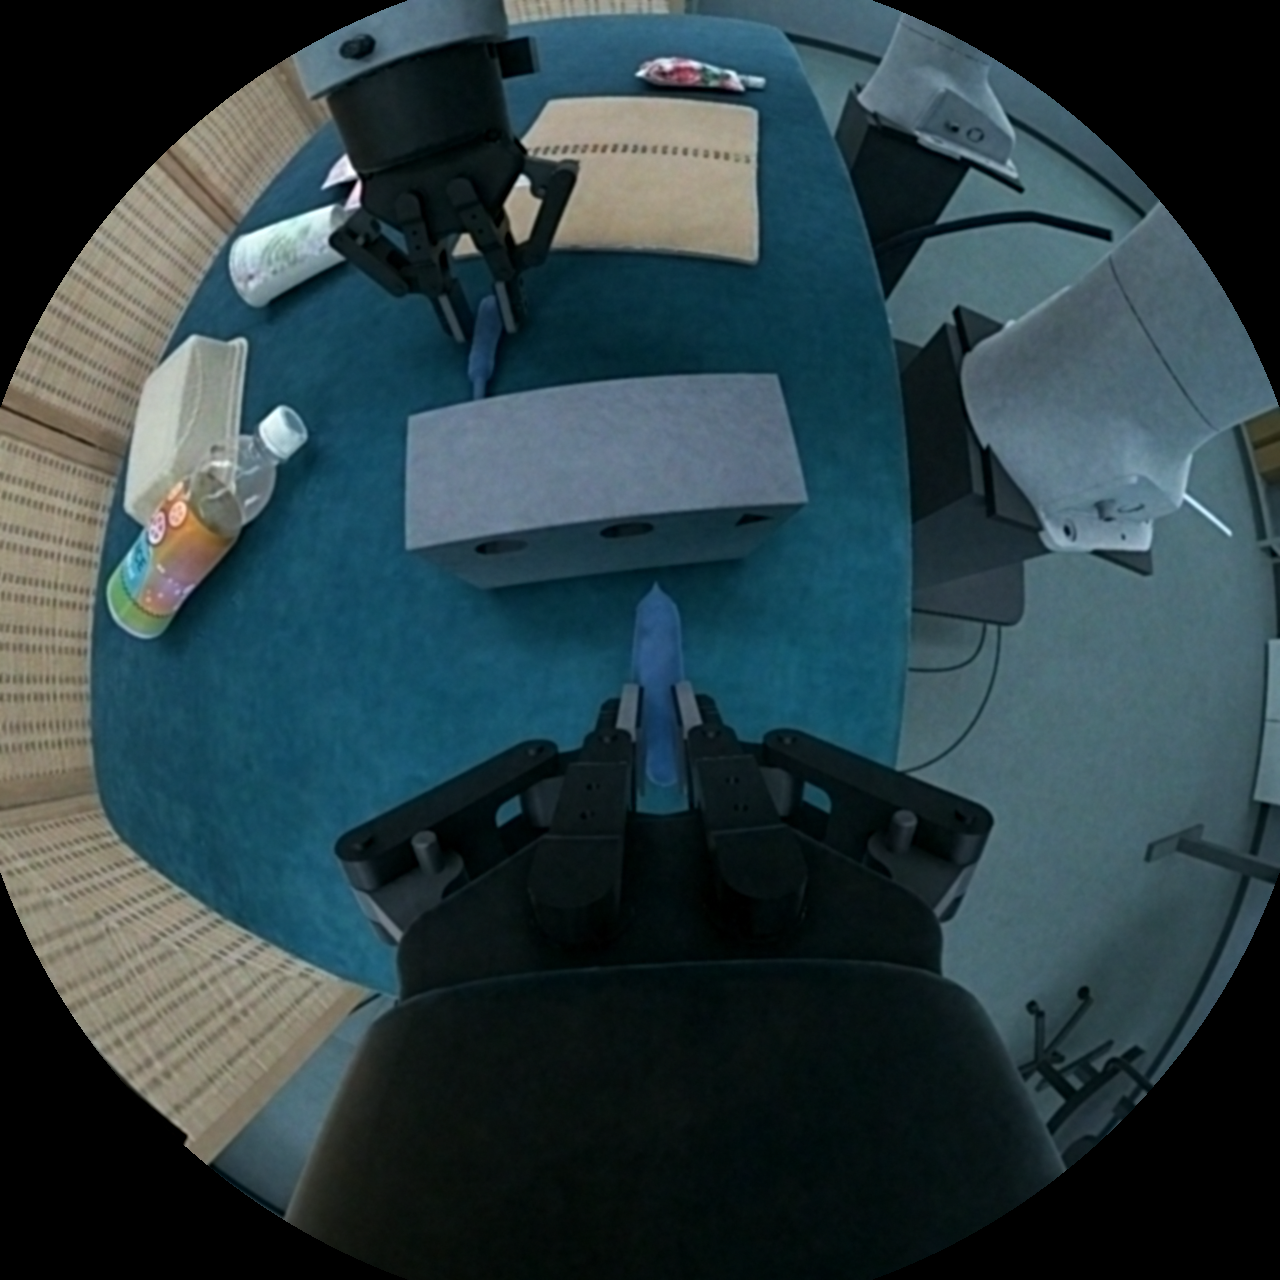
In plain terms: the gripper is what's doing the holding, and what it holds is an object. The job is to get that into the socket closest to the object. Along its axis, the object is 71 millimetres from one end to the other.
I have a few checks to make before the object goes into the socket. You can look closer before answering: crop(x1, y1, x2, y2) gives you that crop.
crop(450, 480, 760, 790)
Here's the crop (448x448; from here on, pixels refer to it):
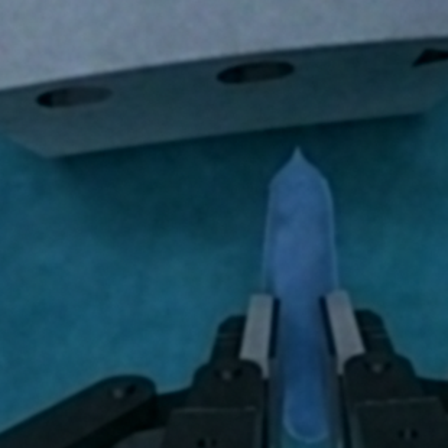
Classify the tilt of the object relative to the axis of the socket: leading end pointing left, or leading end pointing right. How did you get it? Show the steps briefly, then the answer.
Leading end at [297, 145]
50 mm back along its center line: [300, 358]
If it were straight, that would be at [324, 362]
The difference has a component of 22.5 px left
At about 4.29 px/mm, that's 22.5 / 4.29 = 5.2 mm
Its tail end leans asin(5.2 / 50) = 6° that way, so its leading end points right
Final answer: right
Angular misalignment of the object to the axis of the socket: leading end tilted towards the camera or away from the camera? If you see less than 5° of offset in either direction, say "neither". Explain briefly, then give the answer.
If it were straight, the object would be seen about 81° from end-on
It's seen about 88° from end-on
Its tail end leans 88 - 81 = 7° away from the camera, so its leading end points towards the camera
Final answer: towards
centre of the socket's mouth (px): [256, 73]
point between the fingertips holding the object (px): [301, 343]
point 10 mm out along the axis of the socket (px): [261, 114]
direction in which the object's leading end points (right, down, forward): [-0.02, -1.00, -0.08]
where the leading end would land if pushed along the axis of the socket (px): [287, 69]
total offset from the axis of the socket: 7.3 mm
